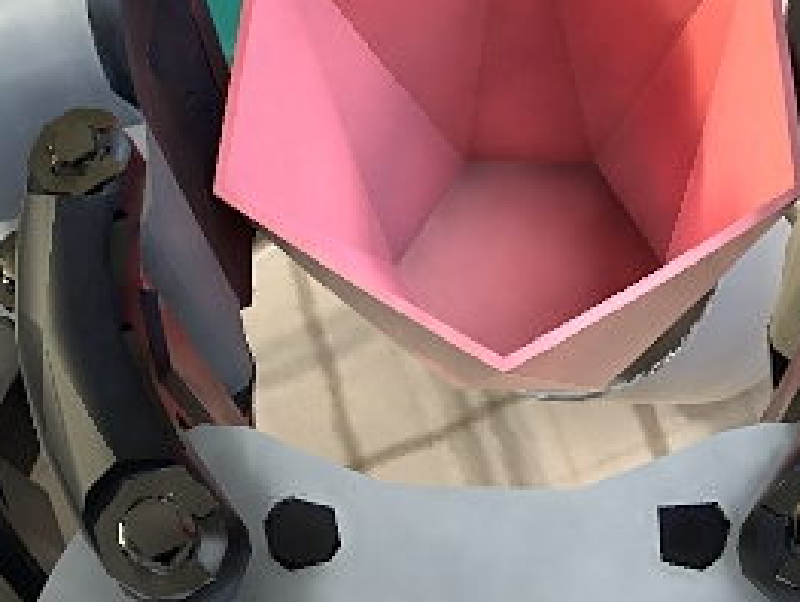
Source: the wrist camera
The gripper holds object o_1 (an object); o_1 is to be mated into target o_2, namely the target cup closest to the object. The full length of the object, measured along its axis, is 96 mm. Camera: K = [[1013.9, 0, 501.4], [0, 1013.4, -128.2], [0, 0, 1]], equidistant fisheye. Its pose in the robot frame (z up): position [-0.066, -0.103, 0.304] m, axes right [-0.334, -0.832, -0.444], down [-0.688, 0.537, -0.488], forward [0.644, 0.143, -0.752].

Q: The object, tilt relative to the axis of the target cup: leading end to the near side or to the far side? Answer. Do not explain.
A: Far side
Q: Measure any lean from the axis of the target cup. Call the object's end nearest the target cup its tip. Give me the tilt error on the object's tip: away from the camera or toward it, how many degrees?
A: Away from the camera, 19°
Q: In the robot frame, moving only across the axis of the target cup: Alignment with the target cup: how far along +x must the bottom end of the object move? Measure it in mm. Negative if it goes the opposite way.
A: 10.3
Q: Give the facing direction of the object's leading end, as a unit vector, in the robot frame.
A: [0.07, 0.40, -0.91]
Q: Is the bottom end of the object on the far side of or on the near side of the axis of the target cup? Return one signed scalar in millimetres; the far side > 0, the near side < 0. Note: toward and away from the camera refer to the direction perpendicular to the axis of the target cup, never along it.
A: -4.7
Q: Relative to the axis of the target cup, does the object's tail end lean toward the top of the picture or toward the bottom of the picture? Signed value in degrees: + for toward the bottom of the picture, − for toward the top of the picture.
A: -15
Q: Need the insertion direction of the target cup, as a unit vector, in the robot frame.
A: [0.00, 0.00, -1.00]
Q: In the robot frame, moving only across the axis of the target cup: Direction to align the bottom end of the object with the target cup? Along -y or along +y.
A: -y
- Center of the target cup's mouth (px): (567, 235)
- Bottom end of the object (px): (530, 272)
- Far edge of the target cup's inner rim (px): (441, 182)
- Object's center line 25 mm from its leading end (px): (526, 235)
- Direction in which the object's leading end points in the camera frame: [0.05, 0.61, 0.79]
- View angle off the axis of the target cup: 26°
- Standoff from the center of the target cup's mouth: 18.6 mm
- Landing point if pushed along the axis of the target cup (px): (567, 285)
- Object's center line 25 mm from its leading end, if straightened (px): (470, 249)
